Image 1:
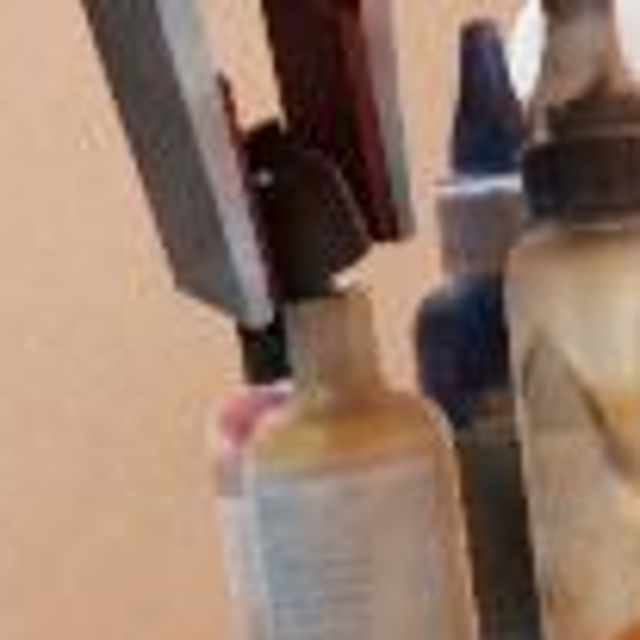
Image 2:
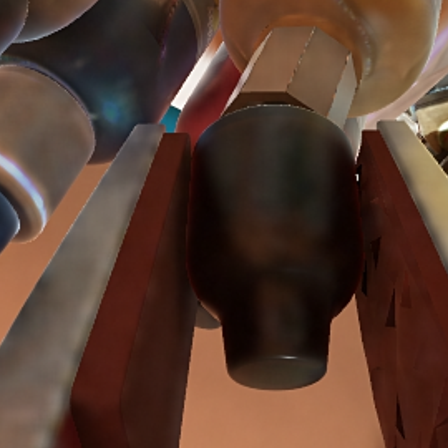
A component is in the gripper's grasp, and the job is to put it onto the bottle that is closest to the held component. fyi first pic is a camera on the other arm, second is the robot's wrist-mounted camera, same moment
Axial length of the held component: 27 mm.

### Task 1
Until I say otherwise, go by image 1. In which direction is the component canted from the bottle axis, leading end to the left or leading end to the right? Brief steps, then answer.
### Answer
Leading end at [317, 274]
20 mm back along its center line: [266, 166]
If it were straight, that would be at [302, 154]
The difference has a component of 37.3 px to the left
At about 6.54 px/mm, that's 37.3 / 6.54 = 5.7 mm
Its back end leans asin(5.7 / 20) = 17° that way, so its leading end points to the right
=> Right
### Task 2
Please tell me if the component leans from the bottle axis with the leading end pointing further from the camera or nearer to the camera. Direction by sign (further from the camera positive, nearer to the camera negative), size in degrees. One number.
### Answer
6
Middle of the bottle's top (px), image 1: [325, 294]
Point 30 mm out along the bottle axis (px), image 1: [303, 114]
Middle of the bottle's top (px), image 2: [276, 136]
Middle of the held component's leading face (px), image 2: [273, 160]
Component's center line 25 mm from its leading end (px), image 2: [275, 355]
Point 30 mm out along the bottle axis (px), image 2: [185, 348]
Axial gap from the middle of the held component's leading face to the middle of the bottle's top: 3.6 mm
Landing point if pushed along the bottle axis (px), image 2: [281, 140]
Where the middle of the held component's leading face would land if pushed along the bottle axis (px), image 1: [320, 295]
